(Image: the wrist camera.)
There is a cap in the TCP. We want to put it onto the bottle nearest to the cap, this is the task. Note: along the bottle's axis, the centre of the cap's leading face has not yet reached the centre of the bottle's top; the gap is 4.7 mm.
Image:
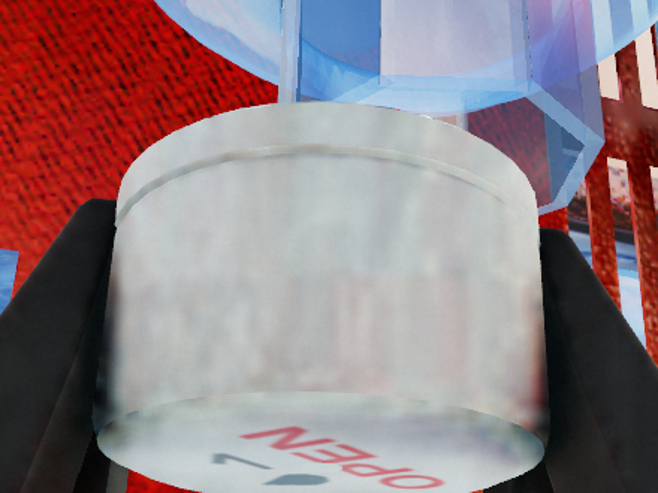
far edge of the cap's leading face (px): x=337, y=301

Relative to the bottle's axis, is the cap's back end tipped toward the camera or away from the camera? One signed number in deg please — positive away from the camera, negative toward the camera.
-1.4

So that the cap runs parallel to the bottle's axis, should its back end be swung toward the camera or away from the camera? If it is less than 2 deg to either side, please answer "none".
none

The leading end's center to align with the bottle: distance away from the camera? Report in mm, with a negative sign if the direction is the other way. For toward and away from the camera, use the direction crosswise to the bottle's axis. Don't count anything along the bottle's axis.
0.4
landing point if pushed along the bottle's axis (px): x=329, y=168
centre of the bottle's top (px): x=432, y=170
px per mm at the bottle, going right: 12.4
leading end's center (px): x=327, y=220
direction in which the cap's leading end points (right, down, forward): [0.02, -0.91, 0.41]
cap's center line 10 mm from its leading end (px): x=324, y=339
